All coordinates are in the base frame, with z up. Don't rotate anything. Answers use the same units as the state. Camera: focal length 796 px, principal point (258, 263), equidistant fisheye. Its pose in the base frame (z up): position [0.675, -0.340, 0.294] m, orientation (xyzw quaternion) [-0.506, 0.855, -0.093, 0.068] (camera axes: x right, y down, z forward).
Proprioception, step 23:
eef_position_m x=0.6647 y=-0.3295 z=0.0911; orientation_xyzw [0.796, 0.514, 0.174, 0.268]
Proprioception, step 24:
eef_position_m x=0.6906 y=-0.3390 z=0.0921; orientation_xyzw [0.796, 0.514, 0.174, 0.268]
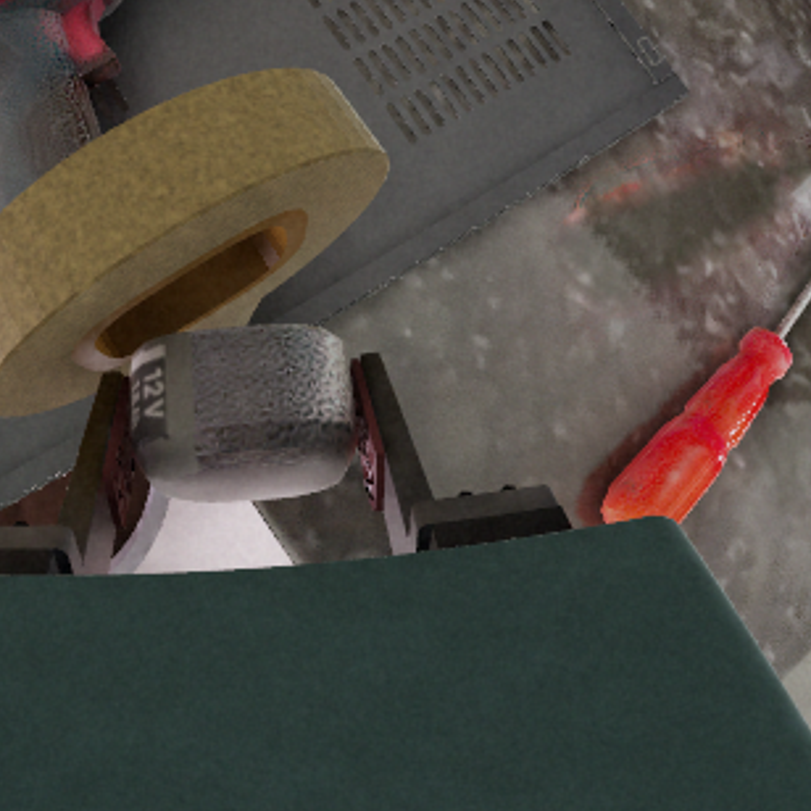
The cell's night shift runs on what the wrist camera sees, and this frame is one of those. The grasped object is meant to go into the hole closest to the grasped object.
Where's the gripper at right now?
x=0.6906 y=-0.3390 z=0.0921
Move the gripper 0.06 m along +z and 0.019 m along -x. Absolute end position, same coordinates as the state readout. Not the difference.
x=0.6716 y=-0.3390 z=0.1521
